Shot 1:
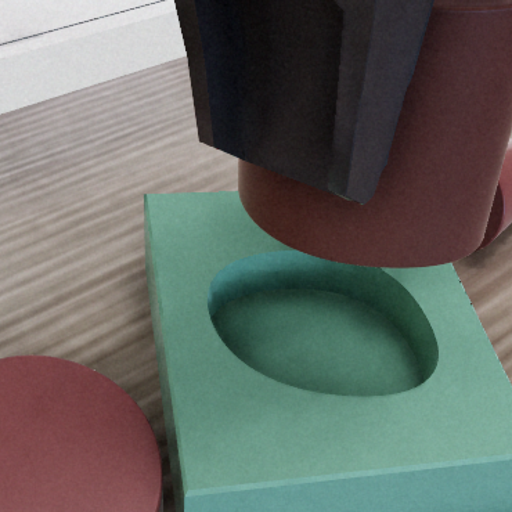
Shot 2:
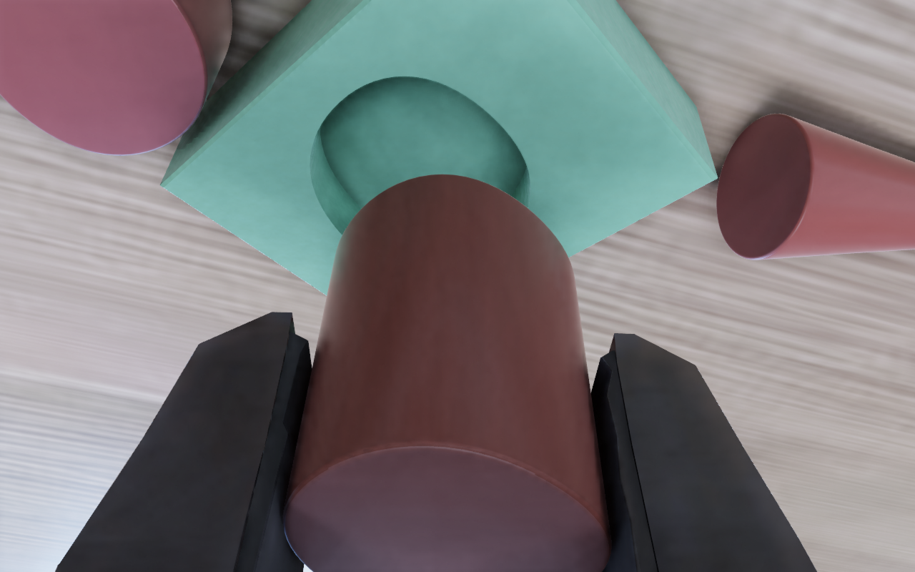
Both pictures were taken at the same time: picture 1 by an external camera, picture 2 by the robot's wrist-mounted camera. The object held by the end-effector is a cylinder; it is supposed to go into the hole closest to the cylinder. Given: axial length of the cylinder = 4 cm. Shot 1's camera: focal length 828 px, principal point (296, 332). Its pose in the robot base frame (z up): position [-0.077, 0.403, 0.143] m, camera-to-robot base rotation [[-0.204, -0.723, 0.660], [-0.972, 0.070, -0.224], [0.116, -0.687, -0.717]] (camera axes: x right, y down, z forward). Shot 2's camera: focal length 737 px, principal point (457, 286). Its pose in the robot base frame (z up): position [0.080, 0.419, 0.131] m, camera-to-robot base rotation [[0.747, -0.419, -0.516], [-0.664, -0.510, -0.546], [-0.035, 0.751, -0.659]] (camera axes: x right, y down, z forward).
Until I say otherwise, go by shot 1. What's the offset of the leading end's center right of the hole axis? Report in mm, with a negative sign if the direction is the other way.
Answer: +2.2

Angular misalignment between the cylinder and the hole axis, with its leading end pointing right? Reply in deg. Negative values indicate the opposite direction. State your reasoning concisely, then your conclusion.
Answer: Leading end at (357, 206)
10 mm back along its center line: (364, 153)
If it were straight, that would be at (367, 155)
The difference has a component of 3.6 px left
At about 6.5 px/mm, that's 3.6 / 6.5 = 0.6 mm
Its back end leans asin(0.6 / 10) = 3° that way, so its leading end points right
Answer: +3

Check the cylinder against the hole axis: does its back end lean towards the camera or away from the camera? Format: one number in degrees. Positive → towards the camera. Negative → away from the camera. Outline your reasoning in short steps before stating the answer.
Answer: If it were straight, the cylinder would be seen about 53° from end-on
It's seen about 54° from end-on
Its back end leans 54 - 53 = 1° away from the camera, so its leading end points towards the camera
Answer: -1

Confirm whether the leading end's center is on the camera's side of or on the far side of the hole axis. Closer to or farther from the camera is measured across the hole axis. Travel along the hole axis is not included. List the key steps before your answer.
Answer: Shot 1: leading end at (357, 206), hole at (321, 318)
Shot 2: leading end at (451, 285), hole at (417, 189)
Let g be the gap along the axis, d the offset away from shot 1's camera, and s the offset to the right in shot 1
s ≈ 2.2 mm
In shot 1 it looks 18.9 mm out along the axis: 0.71 g + 0.7 d - 0.01 s = 18.9
In shot 2 it looks 13.0 mm out along the axis: 0.66 g - 0.34 d + 0.67 s = 13.0
Solving: g = 20.6 mm, d = 6.1 mm
Answer: far side
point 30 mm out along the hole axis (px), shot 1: (348, 177)
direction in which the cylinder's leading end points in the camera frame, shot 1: [-0.06, 0.71, 0.70]
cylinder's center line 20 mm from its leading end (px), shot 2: (444, 399)
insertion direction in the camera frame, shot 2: [0.03, -0.75, 0.66]
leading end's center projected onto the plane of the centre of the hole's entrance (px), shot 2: (456, 189)
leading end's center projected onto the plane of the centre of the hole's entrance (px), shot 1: (337, 297)

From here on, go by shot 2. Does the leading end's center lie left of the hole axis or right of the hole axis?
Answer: right
